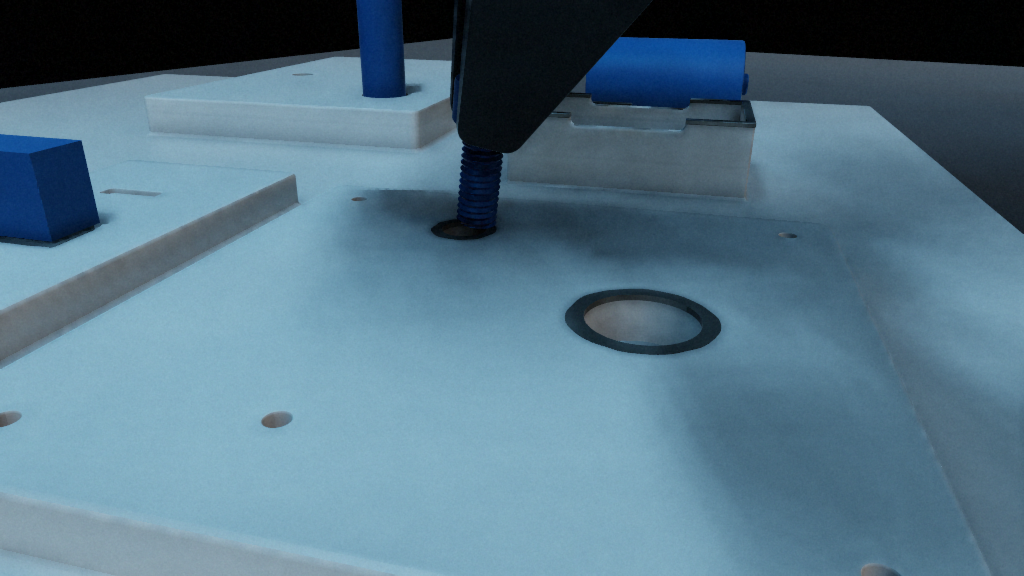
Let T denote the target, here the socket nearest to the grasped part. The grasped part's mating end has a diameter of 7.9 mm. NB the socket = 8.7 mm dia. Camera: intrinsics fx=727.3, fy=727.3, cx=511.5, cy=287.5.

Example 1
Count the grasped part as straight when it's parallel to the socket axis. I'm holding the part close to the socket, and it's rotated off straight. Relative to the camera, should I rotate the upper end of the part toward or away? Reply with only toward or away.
away
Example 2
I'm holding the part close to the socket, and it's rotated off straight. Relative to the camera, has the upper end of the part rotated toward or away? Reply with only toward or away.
toward
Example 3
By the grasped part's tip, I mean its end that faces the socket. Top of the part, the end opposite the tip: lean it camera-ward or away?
Away
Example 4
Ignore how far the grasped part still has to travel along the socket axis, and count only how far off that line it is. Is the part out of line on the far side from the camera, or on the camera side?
On the far side from the camera, 2 mm.
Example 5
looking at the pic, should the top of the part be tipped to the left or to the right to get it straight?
left
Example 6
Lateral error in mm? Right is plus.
2 mm
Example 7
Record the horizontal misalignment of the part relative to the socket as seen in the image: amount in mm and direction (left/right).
2 mm right
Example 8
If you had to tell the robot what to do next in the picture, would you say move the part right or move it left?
I'd say move it left.
